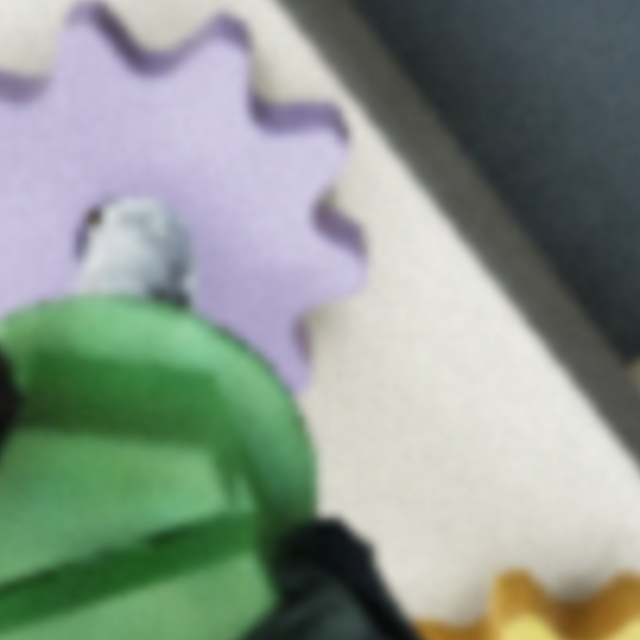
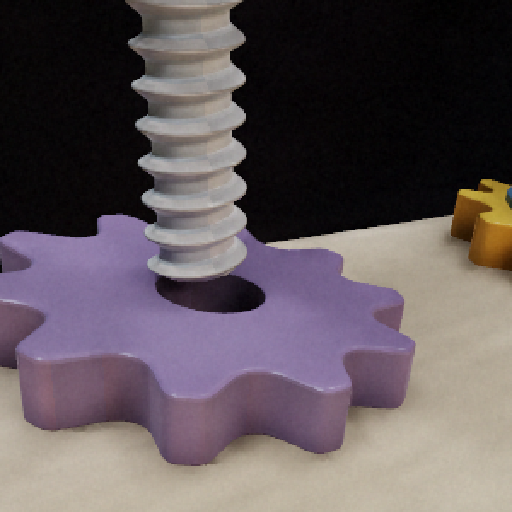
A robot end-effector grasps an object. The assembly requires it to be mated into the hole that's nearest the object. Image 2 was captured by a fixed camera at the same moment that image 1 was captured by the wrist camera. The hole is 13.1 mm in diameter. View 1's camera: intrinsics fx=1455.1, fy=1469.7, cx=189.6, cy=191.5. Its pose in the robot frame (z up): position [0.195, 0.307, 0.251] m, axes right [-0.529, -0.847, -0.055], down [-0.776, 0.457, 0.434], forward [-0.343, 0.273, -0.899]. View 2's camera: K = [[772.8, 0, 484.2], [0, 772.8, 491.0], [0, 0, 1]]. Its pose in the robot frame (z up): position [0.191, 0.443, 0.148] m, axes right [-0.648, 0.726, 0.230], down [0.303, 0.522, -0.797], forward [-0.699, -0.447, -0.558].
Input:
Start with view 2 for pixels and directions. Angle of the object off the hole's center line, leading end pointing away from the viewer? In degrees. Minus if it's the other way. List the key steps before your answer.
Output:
If it were straight, the object would be seen about 68° from end-on
It's seen about 69° from end-on
Its tail end leans 69 - 68 = 1° away from the viewer, so its leading end points toward the viewer
=> -1
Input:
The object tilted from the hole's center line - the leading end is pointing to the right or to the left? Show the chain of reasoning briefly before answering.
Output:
Leading end at (194, 270)
20 mm back along its center line: (185, 96)
If it were straight, that would be at (197, 99)
The difference has a component of 12.6 px to the left
At about 9.72 px/mm, that's 12.6 / 9.72 = 1.3 mm
Its tail end leans asin(1.3 / 20) = 4° that way, so its leading end points to the right
=> right
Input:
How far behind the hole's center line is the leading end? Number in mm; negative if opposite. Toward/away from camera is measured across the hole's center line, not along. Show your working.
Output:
View 2: leading end at (194, 270), hole at (211, 290)
View 1: leading end at (140, 241), hole at (133, 249)
Let g be the gap along the axis, d the offset away from view 2's camera, and s the offset to the right in view 2
s ≈ -2.2 mm
In view 2 it looks 2.2 mm out along the axis: 0.92 g + 0.4 d = 2.2
In view 1 it looks 0.5 mm across the axis (right is positive): 0.98 d + 0.17 s = 0.5
Solving: g = 2.0 mm, d = 0.9 mm
=> 0.9
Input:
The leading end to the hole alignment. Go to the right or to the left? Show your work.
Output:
Leading end at (194, 270), hole at (211, 290)
Gap along the axis ≈ 2.0 mm
Pushed straight in, it lands at (193, 285)
Its miss has a component of 18.4 px to the left
Scale that way ≈ 8.37 px/mm
Offset = 18.4 / 8.37 = 2.2 mm
=> right
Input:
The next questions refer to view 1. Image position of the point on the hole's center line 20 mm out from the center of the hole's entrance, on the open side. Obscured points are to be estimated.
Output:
(116, 343)
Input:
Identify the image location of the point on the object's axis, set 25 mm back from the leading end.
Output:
(123, 348)
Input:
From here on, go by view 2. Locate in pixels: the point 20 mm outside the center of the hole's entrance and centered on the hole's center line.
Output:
(217, 123)
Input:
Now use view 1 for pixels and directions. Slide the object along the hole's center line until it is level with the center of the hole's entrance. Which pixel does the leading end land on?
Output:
(142, 232)
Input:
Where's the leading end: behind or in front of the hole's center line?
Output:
in front
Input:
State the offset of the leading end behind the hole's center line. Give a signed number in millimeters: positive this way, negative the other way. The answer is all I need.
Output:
-2.3
